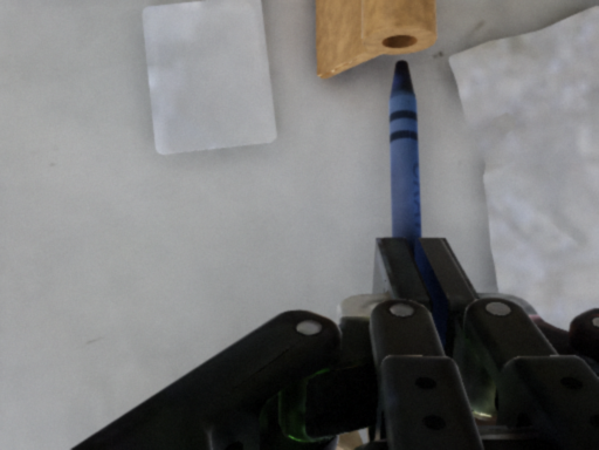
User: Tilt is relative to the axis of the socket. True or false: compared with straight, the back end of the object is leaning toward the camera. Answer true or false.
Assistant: true
